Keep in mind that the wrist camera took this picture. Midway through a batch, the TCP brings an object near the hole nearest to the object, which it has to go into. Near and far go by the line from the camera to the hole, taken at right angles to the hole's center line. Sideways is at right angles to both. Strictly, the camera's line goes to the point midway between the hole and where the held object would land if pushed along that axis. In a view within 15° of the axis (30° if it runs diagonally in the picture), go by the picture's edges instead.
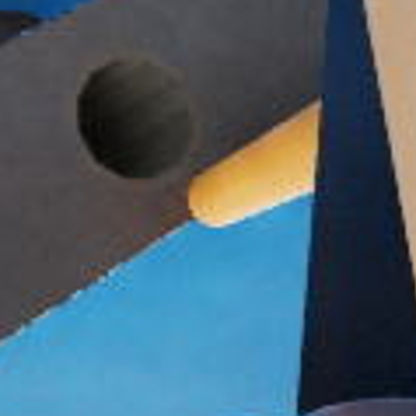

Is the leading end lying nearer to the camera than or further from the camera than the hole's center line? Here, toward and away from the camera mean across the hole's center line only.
further
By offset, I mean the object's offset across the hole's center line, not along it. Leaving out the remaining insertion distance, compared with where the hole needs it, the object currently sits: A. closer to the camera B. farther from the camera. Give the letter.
B
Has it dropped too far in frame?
Yes
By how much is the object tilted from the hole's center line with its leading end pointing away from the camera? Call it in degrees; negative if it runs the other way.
-4
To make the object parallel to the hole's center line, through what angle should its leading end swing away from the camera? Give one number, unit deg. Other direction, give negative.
4
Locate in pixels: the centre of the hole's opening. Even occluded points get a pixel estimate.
(135, 118)
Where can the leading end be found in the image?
(208, 201)
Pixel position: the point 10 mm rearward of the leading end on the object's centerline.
(284, 163)
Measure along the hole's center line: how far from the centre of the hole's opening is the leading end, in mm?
1 mm
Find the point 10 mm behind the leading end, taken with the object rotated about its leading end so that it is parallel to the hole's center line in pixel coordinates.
(278, 168)
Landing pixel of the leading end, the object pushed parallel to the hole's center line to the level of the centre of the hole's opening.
(202, 204)
